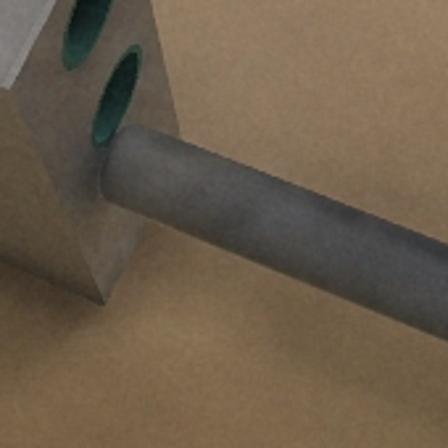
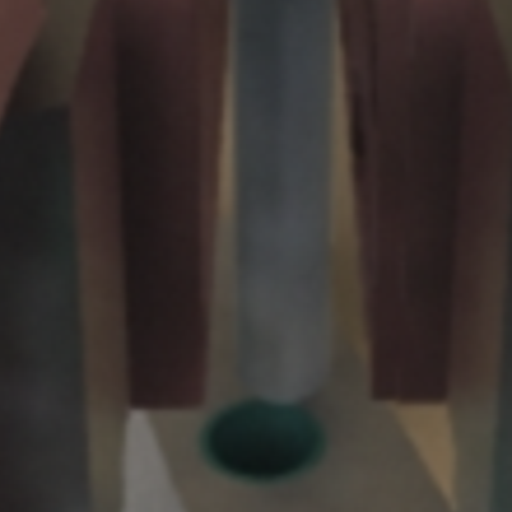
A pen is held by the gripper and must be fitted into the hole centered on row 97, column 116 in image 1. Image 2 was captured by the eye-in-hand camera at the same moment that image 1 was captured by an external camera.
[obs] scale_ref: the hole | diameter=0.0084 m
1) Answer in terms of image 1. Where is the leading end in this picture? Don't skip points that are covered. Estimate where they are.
(112, 158)
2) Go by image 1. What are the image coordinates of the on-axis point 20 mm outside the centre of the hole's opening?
(331, 181)
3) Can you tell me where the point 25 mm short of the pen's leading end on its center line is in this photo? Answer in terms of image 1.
(375, 264)
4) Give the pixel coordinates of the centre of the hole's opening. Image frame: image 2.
(262, 439)
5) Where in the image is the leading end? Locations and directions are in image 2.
(283, 379)
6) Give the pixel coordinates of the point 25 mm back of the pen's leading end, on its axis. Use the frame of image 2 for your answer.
(283, 108)
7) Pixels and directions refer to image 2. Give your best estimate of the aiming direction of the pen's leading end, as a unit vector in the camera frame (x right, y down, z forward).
[-0.01, 0.92, 0.38]
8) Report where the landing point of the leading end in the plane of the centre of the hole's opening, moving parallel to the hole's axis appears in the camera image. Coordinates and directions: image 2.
(283, 384)
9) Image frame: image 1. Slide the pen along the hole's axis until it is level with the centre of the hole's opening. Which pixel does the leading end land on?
(106, 156)
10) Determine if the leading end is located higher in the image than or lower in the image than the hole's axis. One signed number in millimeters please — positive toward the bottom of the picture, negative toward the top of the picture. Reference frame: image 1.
5.2
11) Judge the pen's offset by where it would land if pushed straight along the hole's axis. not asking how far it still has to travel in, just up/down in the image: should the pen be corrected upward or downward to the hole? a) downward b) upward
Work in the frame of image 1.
b
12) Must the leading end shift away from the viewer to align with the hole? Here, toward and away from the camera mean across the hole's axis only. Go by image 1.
no
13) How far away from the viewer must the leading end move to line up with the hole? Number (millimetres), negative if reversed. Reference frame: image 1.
-4.5
